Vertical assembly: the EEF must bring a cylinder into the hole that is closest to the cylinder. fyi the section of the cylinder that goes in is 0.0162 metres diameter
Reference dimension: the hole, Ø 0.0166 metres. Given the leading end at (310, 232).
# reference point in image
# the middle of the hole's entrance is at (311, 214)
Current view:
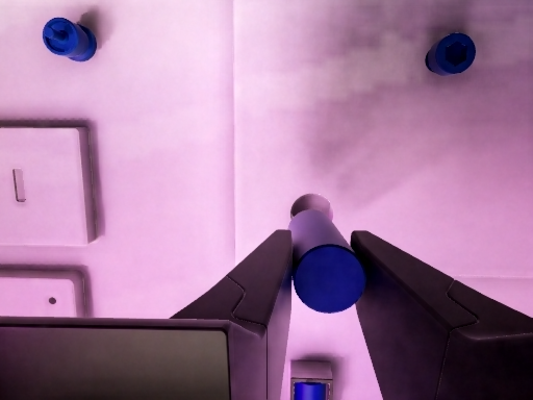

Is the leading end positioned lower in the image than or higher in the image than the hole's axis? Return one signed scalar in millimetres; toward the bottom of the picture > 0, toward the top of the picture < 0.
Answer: 1.1

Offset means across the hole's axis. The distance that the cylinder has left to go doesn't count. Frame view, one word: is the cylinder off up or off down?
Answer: down

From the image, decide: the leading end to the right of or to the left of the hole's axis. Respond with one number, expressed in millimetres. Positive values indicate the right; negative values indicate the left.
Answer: -1.6

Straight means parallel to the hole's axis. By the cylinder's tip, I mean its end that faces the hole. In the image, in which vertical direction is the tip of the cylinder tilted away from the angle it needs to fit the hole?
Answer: Down

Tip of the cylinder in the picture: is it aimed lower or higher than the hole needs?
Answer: lower

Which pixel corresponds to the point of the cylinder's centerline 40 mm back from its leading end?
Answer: (323, 268)

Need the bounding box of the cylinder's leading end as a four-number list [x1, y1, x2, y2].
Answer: [287, 209, 334, 255]

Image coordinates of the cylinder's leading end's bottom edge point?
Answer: (310, 255)

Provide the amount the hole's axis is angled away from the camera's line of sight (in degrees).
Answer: 14 degrees

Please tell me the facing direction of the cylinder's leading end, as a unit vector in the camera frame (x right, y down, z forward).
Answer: [0.04, -0.14, 0.99]

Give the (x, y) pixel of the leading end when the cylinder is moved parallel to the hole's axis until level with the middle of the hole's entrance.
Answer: (307, 216)
